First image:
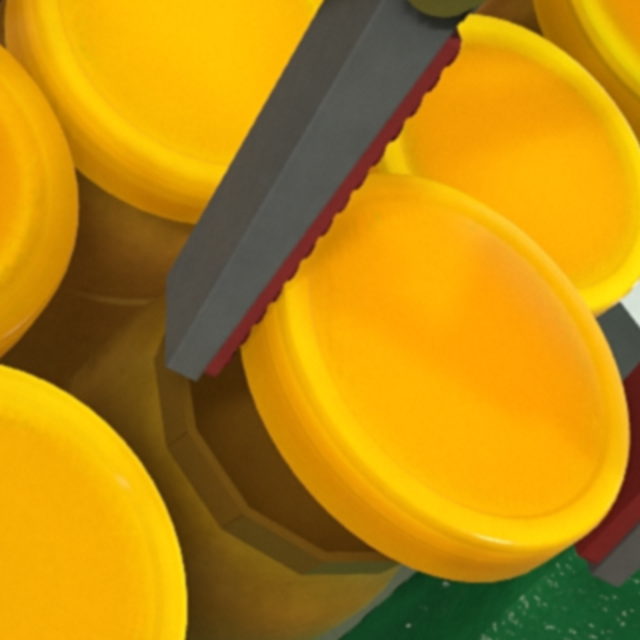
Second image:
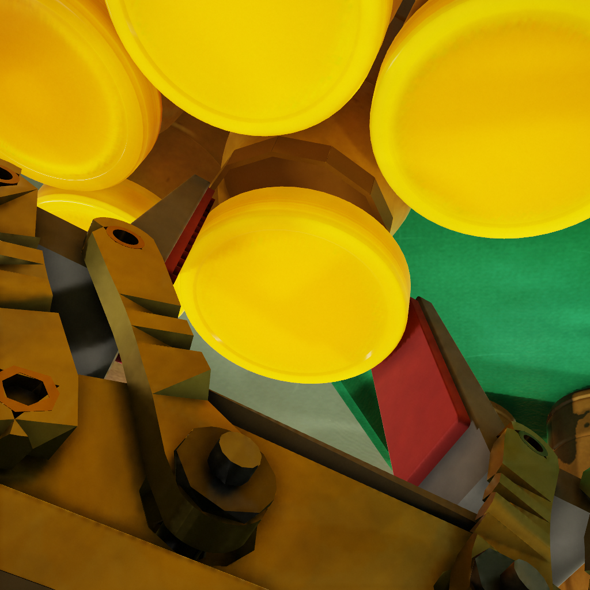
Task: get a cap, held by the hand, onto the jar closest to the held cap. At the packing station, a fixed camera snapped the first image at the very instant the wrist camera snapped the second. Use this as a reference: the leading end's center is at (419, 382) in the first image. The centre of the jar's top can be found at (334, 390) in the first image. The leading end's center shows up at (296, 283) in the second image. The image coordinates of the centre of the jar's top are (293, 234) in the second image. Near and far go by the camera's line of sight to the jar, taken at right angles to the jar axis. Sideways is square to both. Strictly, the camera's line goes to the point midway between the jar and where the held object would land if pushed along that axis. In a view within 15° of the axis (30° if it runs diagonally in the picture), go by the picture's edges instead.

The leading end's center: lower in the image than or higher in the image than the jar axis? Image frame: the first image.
Lower

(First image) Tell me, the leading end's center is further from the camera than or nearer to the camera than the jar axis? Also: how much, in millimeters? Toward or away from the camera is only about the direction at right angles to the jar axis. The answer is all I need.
Further, 2.3 mm

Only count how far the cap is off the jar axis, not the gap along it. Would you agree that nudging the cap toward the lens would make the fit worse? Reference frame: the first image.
No

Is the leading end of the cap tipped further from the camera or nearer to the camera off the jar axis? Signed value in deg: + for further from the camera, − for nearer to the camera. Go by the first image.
-7

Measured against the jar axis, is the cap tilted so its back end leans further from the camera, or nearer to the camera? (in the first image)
Further

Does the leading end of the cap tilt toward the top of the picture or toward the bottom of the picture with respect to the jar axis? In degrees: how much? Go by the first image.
Down, 3 degrees
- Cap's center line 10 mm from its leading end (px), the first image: (462, 348)
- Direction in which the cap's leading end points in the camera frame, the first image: [-0.46, 0.52, 0.72]
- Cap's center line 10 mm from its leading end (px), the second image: (289, 309)
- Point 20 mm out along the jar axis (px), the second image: (273, 286)
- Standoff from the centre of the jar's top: 14.0 mm
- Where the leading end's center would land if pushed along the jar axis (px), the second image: (309, 247)
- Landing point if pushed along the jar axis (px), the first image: (367, 416)

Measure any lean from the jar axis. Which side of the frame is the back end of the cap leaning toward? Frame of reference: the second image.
Right

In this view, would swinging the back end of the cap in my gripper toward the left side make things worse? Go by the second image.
No
